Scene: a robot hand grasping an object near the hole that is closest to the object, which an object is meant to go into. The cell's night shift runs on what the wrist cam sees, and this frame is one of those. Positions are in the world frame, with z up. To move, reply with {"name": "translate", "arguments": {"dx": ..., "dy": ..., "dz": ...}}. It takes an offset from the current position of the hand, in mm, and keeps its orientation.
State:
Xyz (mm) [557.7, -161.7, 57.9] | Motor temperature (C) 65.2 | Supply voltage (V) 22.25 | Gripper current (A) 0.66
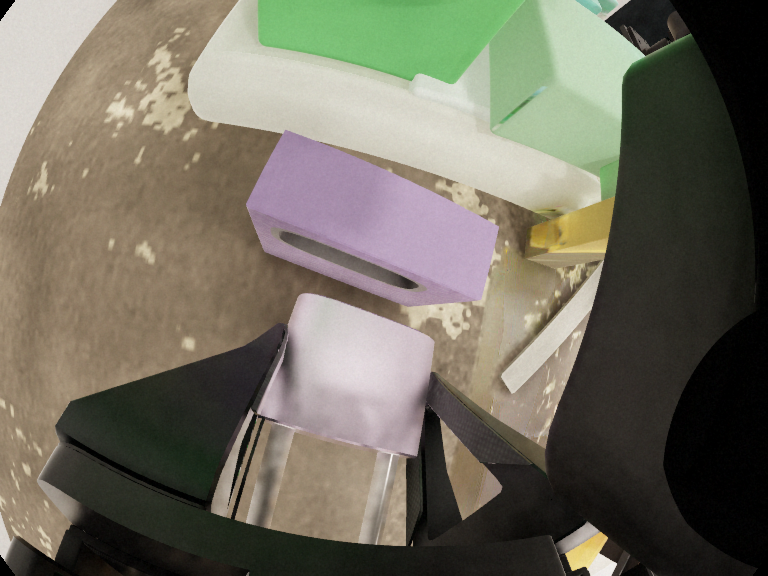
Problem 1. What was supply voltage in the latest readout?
22.25 V
